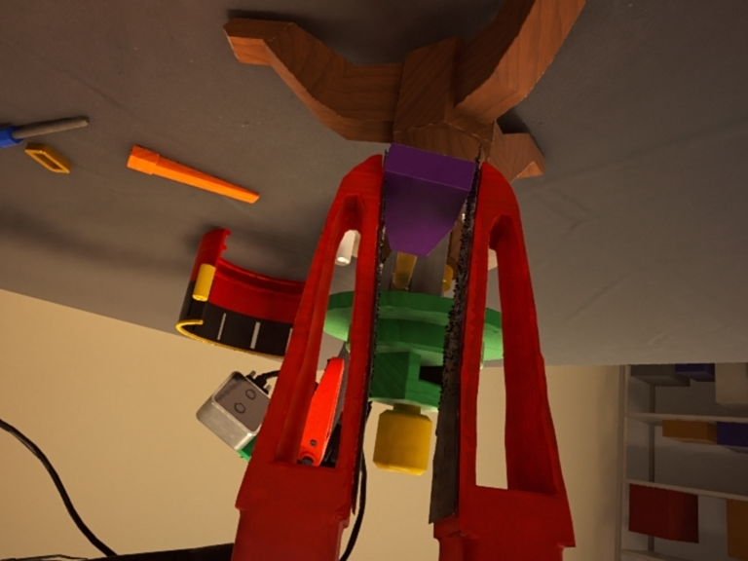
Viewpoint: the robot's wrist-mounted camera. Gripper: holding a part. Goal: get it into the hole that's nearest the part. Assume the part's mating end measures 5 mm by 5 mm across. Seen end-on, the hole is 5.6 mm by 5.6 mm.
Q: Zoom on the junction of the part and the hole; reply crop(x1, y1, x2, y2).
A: crop(350, 230, 450, 330)
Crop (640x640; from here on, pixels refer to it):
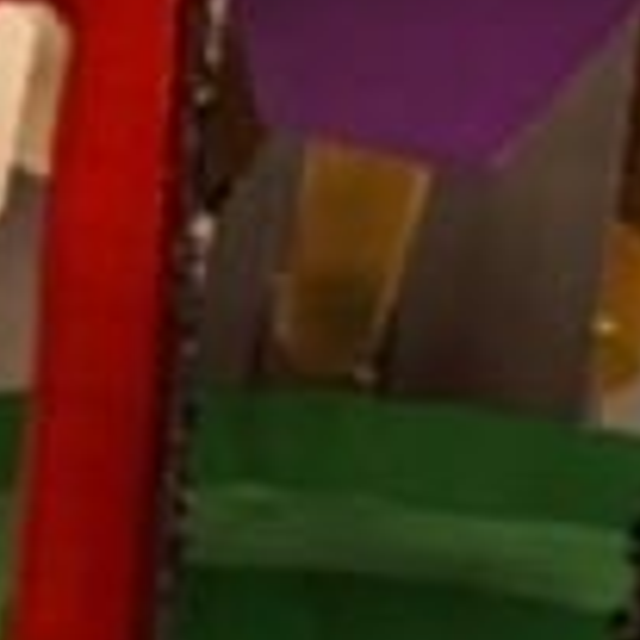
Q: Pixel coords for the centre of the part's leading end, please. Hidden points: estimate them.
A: (327, 328)
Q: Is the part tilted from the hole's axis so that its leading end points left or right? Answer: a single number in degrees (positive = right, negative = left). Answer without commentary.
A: -5
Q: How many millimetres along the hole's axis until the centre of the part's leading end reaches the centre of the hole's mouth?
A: 3.6 mm
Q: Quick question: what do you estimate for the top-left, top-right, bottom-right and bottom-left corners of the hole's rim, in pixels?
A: (274, 283), (390, 298), (373, 410), (256, 394)
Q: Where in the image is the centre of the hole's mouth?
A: (323, 346)
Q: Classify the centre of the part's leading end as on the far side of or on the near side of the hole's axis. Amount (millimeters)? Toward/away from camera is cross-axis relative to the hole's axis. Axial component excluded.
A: 0.2 mm to the near side
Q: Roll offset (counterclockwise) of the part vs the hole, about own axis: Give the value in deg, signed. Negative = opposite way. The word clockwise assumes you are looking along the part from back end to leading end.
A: -5
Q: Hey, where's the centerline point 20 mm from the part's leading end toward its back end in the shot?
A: (360, 198)
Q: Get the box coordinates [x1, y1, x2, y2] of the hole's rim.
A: [256, 283, 390, 410]
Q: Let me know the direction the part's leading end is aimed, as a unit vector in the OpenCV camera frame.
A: [-0.02, 0.28, 0.96]
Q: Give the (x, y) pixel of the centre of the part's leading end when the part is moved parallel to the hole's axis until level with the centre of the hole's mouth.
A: (328, 350)
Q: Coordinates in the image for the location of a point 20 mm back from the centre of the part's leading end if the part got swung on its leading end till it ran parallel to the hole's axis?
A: (319, 183)
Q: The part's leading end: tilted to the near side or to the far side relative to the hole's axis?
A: Far side
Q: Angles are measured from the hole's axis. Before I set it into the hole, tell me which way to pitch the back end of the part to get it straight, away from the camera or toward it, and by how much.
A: Away from the camera by 2°
